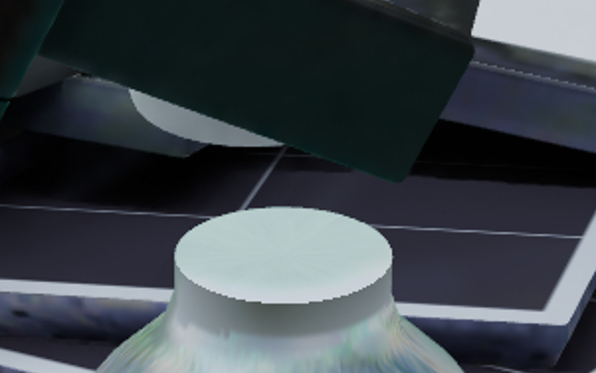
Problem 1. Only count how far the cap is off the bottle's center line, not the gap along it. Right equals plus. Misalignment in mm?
-3 mm

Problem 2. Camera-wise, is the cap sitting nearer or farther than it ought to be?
nearer

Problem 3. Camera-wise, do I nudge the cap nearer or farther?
farther

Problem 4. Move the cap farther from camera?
Yes

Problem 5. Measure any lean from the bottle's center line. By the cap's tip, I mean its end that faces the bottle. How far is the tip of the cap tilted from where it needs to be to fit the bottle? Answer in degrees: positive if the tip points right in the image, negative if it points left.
+2°

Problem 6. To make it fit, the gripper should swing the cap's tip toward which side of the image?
Left

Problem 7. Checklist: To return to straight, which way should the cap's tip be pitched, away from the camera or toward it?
The tip should be pitched 2° toward the camera.

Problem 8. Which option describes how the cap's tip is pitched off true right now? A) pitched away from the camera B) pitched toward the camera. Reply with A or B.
A

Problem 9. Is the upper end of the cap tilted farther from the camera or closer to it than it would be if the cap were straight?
closer
